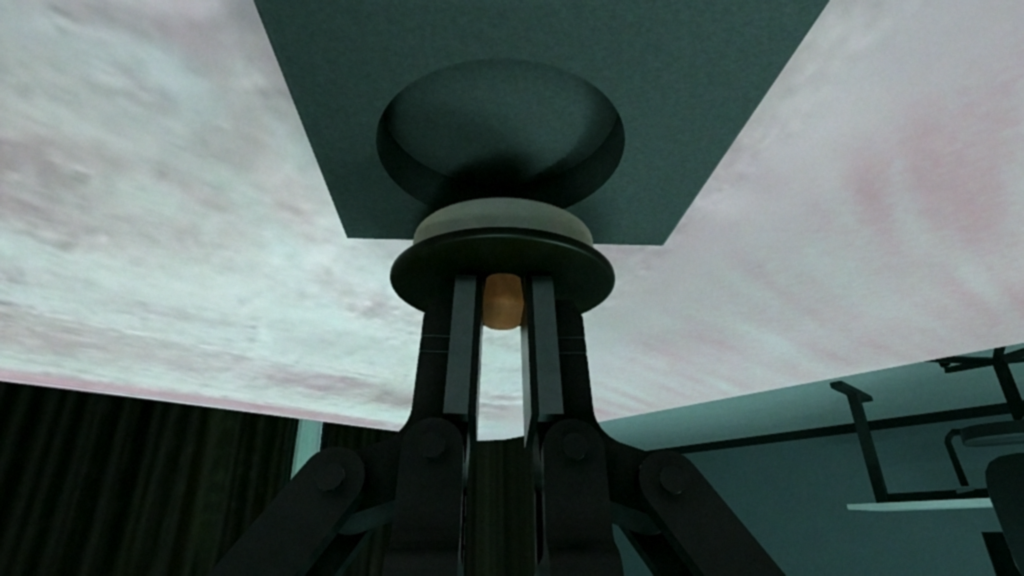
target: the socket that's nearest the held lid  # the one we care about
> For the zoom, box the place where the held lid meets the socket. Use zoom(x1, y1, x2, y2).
zoom(280, 0, 710, 430)
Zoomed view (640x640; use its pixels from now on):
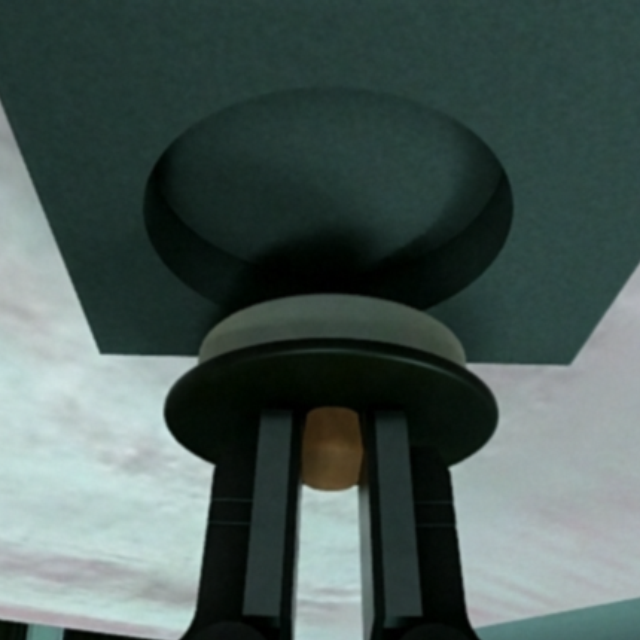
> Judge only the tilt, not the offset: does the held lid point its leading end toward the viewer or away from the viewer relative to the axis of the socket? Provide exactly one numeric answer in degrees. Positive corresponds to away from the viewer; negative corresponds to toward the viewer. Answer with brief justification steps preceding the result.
Leading end at [332, 364]
20 mm back along its center line: [331, 465]
If it were straight, that would be at [333, 464]
The difference has a component of 0.7 px away from the viewer
At about 2.14 px/mm, that's 0.7 / 2.14 = 0.3 mm
Its back end leans asin(0.3 / 20) = 1° that way, so its leading end points toward the viewer
Answer: -1
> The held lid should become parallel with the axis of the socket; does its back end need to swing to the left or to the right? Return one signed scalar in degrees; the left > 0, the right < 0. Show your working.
Leading end at [332, 364]
20 mm back along its center line: [331, 465]
If it were straight, that would be at [333, 464]
The difference has a component of 2.5 px to the left
At about 5.7 px/mm, that's 2.5 / 5.7 = 0.4 mm
Its back end leans asin(0.4 / 20) = 1° that way, so its leading end points to the right
Answer: -1
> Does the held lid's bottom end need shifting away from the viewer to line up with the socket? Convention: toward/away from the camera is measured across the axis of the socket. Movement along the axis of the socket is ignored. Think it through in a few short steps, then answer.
Leading end at [332, 364], socket at [329, 231]
Gap along the axis ≈ 13.2 mm
Pushed straight in, it lands at [331, 304]
Its miss has a component of 72.5 px away from the viewer
Scale that way ≈ 3.3 px/mm
Offset = 72.5 / 3.3 = 22.0 mm
Answer: No
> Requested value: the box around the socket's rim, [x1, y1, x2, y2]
[144, 87, 513, 327]
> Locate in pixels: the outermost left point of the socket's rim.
[147, 233]
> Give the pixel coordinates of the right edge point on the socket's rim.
[509, 230]
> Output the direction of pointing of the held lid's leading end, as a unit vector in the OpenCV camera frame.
[0.00, -0.92, 0.40]
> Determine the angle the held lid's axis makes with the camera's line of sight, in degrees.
62
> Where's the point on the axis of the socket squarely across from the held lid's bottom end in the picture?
[329, 298]
